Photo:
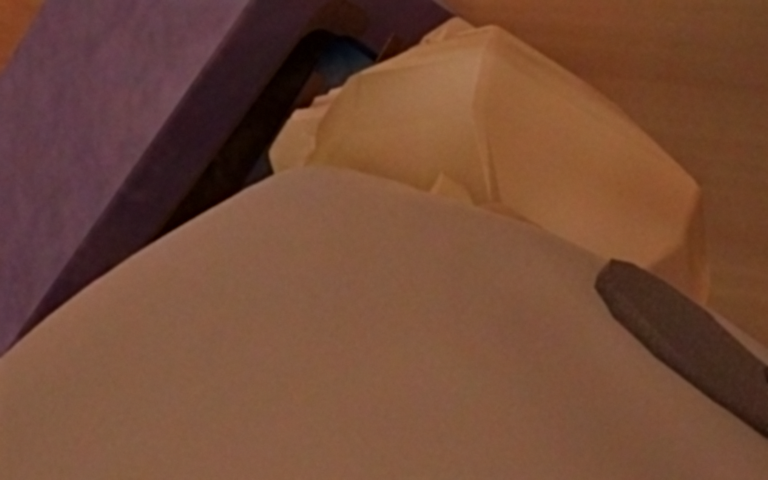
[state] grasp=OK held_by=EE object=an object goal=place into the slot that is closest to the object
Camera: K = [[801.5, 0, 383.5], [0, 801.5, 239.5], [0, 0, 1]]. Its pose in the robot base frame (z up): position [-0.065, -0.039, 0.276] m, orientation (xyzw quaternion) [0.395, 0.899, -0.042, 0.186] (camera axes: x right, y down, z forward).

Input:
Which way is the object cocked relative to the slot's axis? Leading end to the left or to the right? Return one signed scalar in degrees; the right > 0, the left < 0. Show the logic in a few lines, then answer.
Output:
Leading end at (254, 177)
10 mm back along its center line: (287, 202)
If it were straight, that would be at (283, 206)
The difference has a component of 5.9 px to the right
At about 4.32 px/mm, that's 5.9 / 4.32 = 1.4 mm
Its tail end leans asin(1.4 / 10) = 8° that way, so its leading end points to the left
Final answer: -8

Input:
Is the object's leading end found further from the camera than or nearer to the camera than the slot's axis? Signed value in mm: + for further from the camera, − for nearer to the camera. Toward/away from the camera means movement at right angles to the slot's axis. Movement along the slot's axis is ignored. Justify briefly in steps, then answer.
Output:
Leading end at (254, 177), slot at (230, 173)
Gap along the axis ≈ 8.5 mm
Pushed straight in, it lands at (231, 153)
Its miss has a component of 13.4 px nearer to the camera
Scale that way ≈ 1.74 px/mm
Offset = 13.4 / 1.74 = 7.7 mm
Final answer: -7.7

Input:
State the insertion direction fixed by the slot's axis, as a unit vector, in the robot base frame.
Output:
[0.00, -1.00, 0.00]

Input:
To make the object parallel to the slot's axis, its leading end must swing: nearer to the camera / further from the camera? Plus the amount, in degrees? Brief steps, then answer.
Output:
If it were straight, the object would be seen about 68° from end-on
It's seen about 70° from end-on
Its tail end leans 70 - 68 = 2° further from the camera, so its leading end points nearer to the camera
Final answer: further, 2°

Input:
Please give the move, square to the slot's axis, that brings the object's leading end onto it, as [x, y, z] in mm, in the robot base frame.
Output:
[6.2, 0.0, -5.8]

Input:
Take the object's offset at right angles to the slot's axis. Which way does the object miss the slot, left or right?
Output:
right

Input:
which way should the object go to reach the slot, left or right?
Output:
left
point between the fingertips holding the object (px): (357, 248)
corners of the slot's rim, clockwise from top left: (311, 24), (354, 41), (166, 289), (108, 301)
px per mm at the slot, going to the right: 4.1
